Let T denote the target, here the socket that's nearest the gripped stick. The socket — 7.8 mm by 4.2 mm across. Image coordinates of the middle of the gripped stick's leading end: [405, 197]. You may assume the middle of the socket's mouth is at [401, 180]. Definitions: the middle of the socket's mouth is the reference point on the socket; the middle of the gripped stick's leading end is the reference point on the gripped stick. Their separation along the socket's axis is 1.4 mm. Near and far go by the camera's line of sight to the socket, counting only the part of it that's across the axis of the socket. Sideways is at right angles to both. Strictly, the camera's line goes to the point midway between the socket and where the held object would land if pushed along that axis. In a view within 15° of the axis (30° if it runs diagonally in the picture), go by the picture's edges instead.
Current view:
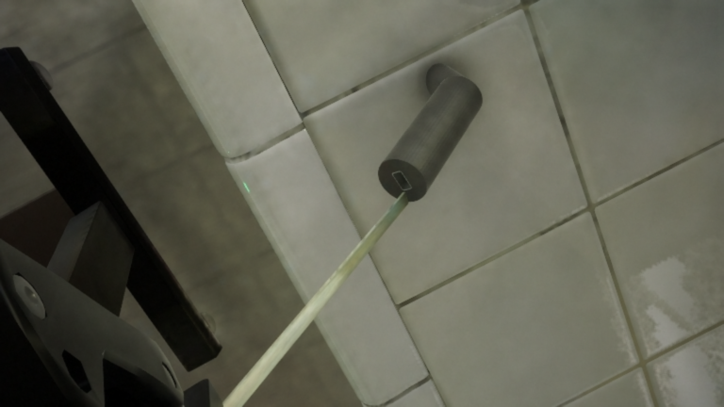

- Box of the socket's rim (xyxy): [392, 171, 411, 190]
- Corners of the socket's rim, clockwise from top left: [392, 173], [400, 171], [411, 187], [403, 190]
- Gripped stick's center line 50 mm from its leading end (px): [348, 265]
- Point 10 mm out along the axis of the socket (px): [390, 197]
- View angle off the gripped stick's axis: 34°
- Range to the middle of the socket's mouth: 26.7 cm
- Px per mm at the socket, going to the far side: 1.9
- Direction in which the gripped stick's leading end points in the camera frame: [0.41, -0.44, 0.80]
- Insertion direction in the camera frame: [0.45, -0.61, 0.65]
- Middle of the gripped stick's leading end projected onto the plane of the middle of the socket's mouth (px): [407, 195]
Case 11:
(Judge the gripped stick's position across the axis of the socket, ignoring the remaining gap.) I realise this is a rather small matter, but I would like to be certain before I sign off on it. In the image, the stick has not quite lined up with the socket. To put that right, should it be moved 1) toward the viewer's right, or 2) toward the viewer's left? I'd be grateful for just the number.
2
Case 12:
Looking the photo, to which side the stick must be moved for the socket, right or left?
Left
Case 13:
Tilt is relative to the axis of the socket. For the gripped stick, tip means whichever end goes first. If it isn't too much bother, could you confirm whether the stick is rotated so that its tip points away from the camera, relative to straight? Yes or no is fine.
Yes
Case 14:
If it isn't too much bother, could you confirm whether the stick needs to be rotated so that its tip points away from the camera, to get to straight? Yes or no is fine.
No
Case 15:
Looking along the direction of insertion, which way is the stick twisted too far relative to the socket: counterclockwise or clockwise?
clockwise
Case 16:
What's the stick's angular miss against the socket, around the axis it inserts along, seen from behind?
14 degrees clockwise
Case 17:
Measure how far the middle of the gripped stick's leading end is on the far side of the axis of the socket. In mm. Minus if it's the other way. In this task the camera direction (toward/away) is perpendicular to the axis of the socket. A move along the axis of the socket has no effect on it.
+5.0
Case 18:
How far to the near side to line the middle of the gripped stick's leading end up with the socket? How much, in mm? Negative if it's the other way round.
+5.0
